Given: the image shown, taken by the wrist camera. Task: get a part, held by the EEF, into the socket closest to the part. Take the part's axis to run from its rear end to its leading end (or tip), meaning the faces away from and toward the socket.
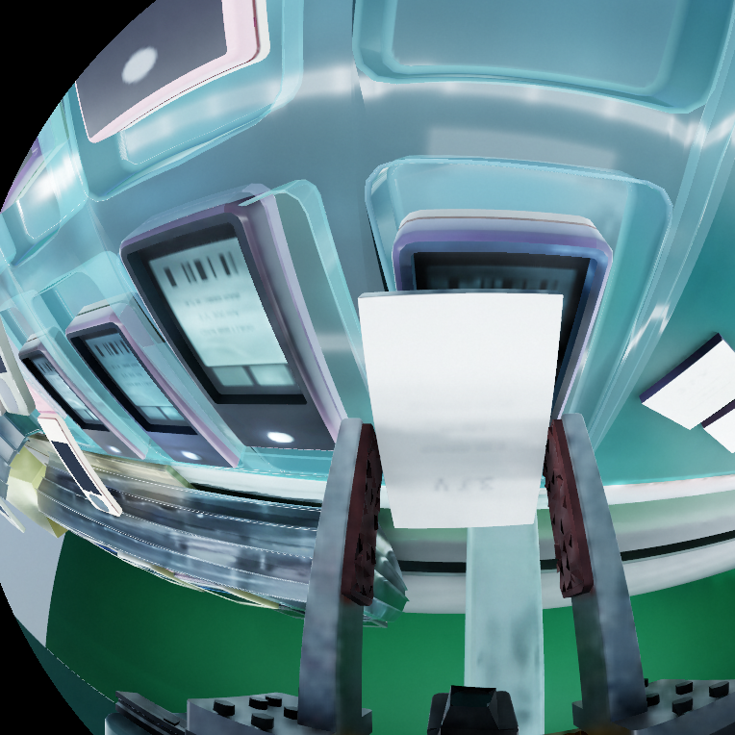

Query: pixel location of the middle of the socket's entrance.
(497, 359)
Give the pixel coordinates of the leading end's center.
(462, 425)
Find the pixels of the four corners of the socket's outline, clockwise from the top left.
(408, 251), (600, 257), (548, 426), (429, 427)
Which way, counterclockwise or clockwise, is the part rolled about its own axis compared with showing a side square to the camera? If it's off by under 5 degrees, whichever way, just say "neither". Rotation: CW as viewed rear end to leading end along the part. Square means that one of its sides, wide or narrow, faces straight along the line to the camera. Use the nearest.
neither
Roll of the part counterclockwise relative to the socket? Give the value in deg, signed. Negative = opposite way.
0
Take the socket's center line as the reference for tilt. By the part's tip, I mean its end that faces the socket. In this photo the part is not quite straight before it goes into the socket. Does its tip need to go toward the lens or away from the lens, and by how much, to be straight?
Toward the lens, 23°
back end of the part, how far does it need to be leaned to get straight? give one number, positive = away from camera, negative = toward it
+23°
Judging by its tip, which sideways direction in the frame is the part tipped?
Left
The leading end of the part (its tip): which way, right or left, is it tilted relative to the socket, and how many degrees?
Left, 3°
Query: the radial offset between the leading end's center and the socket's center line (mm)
10 mm
